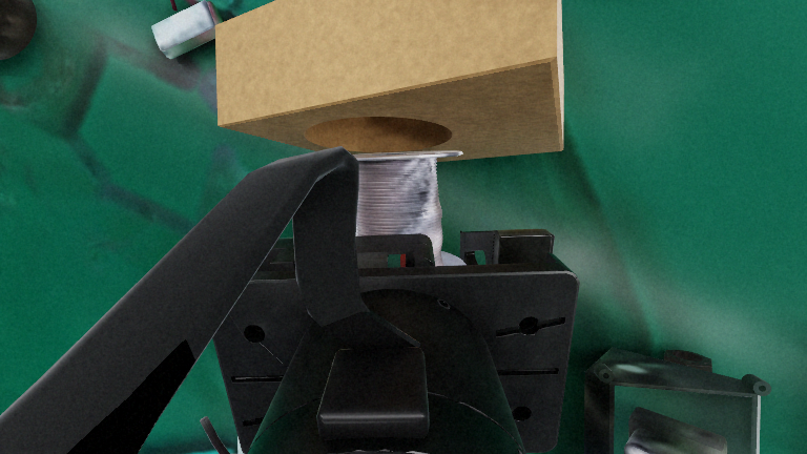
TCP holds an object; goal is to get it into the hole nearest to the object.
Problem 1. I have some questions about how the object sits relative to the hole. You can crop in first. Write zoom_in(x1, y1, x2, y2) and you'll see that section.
zoom_in(230, 50, 510, 330)
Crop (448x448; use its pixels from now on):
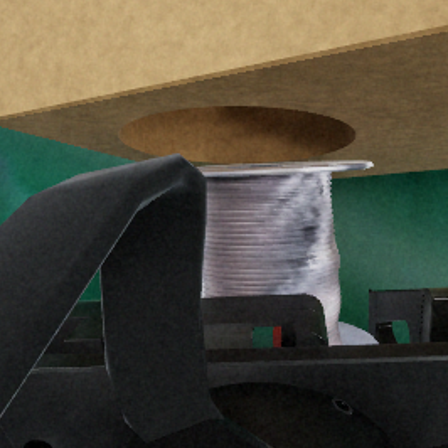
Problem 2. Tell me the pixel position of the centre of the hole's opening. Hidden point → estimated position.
(238, 140)
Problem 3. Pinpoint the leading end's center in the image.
(257, 164)
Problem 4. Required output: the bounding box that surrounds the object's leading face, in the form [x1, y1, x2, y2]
[140, 160, 373, 170]
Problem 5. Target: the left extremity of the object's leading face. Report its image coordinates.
(141, 168)
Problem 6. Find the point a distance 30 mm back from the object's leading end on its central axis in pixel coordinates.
(261, 265)
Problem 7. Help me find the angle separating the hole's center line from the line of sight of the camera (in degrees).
77°
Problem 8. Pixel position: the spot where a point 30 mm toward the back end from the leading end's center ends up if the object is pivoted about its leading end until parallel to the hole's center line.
(258, 267)
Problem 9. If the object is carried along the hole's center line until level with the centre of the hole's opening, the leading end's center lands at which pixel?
(257, 141)
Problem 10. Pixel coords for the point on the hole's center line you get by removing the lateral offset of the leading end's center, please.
(238, 164)
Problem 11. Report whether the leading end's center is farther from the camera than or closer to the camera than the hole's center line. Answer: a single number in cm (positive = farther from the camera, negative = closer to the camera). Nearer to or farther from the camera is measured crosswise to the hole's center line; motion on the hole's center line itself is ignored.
0.07
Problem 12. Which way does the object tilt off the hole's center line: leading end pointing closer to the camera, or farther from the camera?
Closer
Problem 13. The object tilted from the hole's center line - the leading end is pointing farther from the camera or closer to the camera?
Closer
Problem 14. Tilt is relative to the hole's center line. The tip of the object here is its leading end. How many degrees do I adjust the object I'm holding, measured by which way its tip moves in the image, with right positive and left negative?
2°
